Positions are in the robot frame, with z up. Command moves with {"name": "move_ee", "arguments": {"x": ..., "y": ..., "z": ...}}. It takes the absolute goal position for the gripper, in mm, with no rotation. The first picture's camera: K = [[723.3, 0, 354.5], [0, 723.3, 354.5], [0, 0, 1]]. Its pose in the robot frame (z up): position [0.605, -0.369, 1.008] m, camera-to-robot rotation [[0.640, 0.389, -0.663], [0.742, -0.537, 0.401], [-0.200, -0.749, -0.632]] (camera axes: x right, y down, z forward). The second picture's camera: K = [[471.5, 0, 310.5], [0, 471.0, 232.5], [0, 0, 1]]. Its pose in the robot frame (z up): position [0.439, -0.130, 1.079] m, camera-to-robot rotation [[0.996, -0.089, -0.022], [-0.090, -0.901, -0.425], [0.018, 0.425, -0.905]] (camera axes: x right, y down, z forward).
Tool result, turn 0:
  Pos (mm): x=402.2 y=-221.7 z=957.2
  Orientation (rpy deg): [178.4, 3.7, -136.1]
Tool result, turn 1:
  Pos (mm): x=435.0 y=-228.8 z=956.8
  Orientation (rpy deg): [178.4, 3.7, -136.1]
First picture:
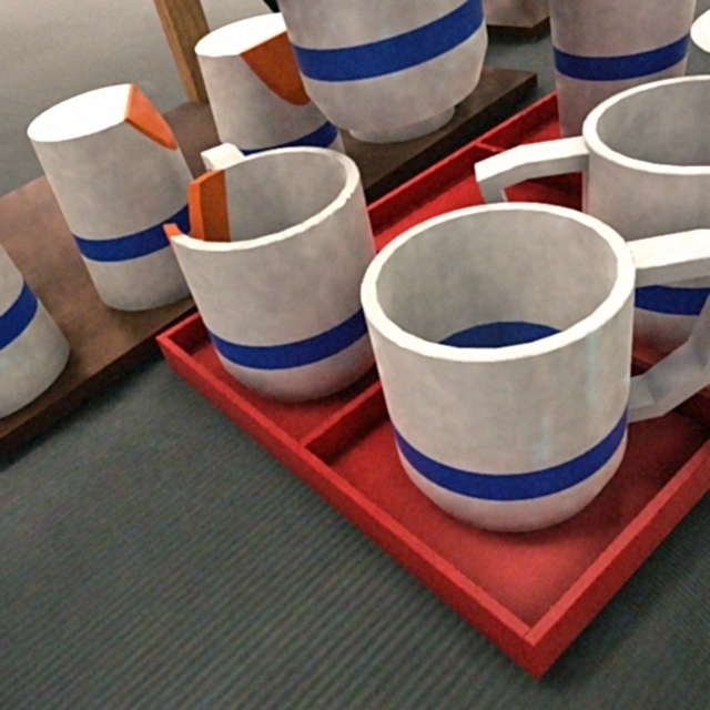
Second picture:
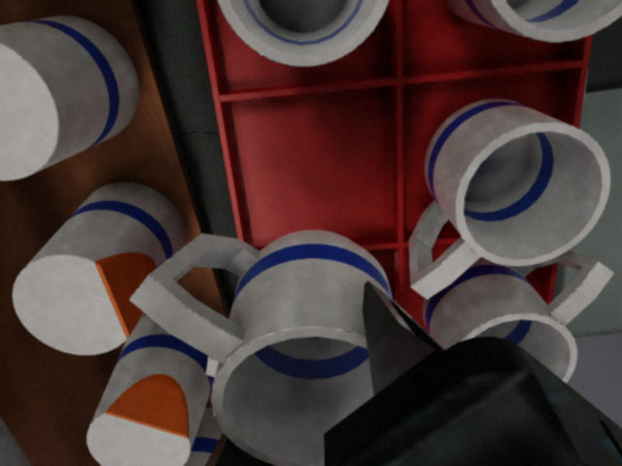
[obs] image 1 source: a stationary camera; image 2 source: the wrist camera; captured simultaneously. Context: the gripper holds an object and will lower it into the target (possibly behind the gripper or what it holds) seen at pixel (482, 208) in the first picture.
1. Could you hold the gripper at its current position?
{"name": "move_ee", "arguments": {"x": 435.0, "y": -228.8, "z": 956.8}}
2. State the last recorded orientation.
[178.4, 3.7, -136.1]
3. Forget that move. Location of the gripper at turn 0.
x=402.2 y=-221.7 z=957.2
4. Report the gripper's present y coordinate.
-228.8 mm
